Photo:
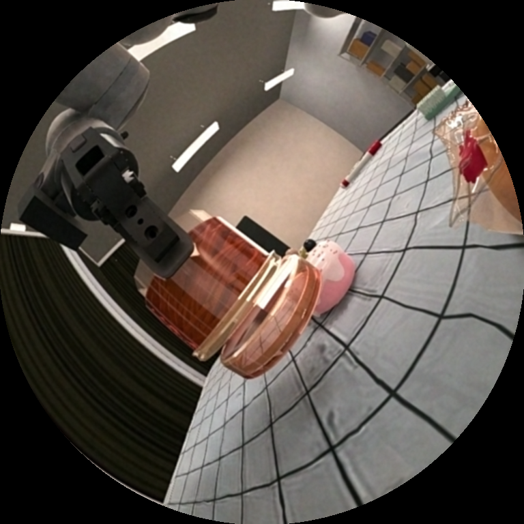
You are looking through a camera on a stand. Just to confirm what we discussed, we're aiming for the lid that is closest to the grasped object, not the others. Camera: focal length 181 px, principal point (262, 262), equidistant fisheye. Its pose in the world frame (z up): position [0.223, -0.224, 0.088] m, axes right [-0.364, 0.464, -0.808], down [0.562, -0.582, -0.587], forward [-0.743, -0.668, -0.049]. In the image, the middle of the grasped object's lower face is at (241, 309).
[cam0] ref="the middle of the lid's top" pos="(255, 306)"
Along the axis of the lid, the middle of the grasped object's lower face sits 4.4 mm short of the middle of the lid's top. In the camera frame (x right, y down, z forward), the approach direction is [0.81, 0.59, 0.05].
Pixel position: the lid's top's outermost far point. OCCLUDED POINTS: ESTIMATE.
(248, 303)

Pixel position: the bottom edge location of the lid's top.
(218, 358)

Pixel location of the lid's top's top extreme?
(290, 254)

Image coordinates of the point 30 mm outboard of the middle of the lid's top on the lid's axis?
(212, 275)

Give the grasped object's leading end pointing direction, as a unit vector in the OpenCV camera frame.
[0.78, 0.62, 0.03]

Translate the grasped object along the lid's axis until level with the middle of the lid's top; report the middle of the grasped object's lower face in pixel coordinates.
(246, 312)

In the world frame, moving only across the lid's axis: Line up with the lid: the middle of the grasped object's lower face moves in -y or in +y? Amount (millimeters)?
+y, 15.5 mm

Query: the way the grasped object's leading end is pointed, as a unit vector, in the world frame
[0.04, -0.02, -1.00]

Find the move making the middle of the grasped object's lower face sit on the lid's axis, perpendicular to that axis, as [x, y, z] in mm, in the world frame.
[2.7, 15.5, 0.0]

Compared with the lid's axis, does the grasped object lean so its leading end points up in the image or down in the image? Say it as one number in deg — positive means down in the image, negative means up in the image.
3

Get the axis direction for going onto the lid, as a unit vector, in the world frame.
[0.00, 0.00, -1.00]

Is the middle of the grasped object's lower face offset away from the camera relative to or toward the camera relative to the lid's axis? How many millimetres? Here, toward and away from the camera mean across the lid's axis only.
Unclear from this view: somewhere between 3.0 mm away and 18.0 mm away. A closer look or another angle would help.
